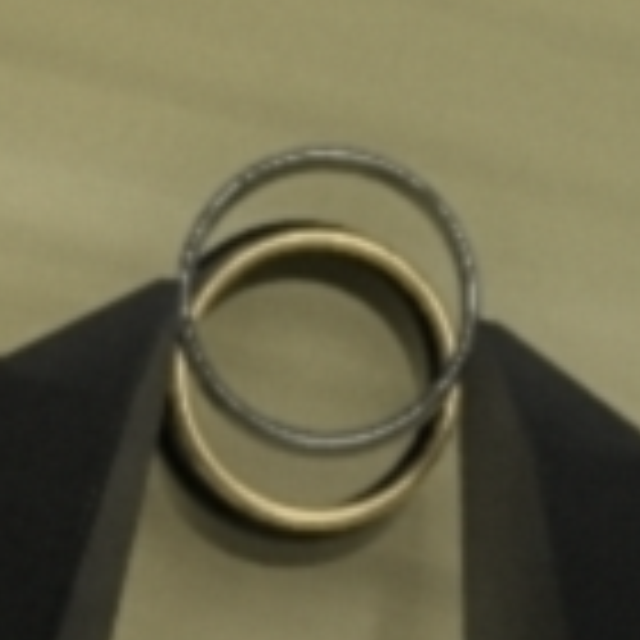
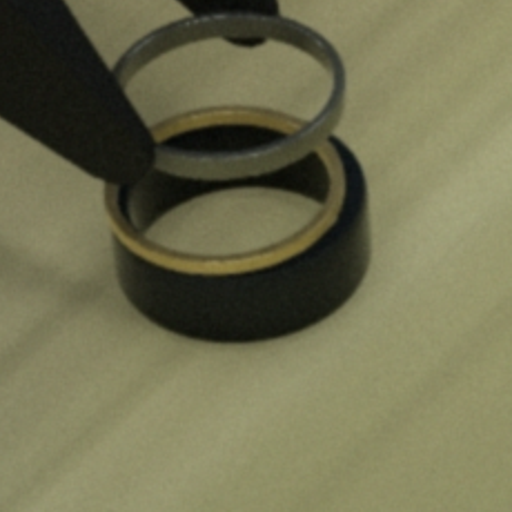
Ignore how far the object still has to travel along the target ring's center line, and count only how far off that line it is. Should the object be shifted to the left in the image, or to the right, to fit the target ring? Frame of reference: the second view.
It should be shifted to the left.

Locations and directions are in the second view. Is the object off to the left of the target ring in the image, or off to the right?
It's off to the right.
